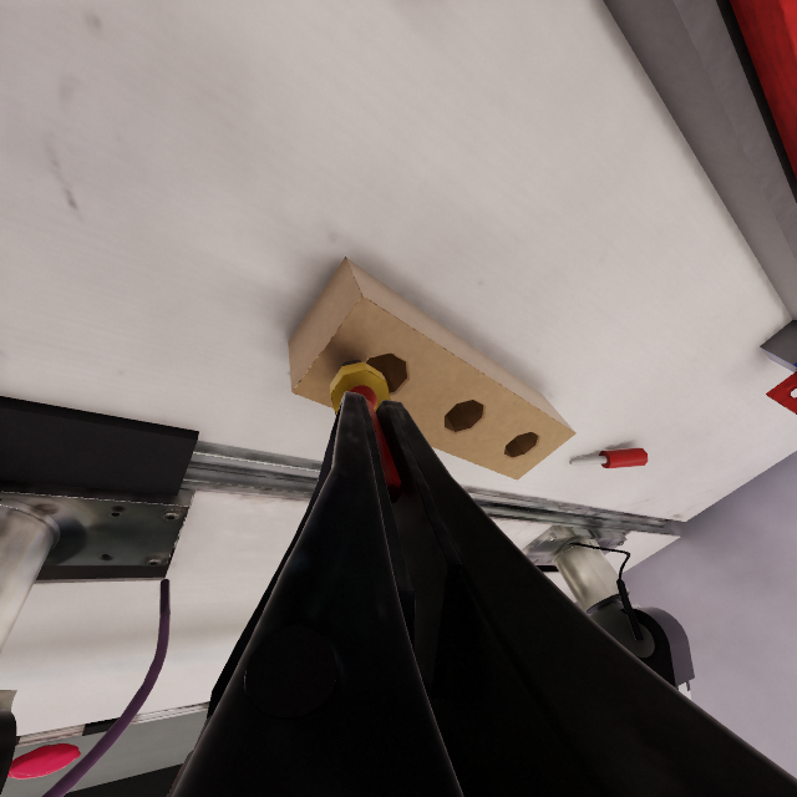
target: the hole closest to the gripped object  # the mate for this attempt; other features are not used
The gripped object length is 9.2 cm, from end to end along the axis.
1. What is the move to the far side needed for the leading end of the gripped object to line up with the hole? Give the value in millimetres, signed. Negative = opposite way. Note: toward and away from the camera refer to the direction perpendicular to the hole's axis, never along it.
10
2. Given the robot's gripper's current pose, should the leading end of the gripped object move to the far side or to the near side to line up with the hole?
Far side
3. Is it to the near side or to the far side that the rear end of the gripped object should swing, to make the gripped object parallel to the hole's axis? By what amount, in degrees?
Far side, 22.7°
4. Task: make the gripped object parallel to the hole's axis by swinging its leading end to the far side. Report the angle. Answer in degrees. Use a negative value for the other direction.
-22.7
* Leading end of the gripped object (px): (355, 377)
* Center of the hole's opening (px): (383, 376)
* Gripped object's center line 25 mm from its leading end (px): (360, 395)
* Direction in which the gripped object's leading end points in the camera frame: [-0.19, -0.32, 0.93]
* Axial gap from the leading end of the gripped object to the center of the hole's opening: 6 mm
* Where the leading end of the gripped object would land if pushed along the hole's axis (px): (352, 369)
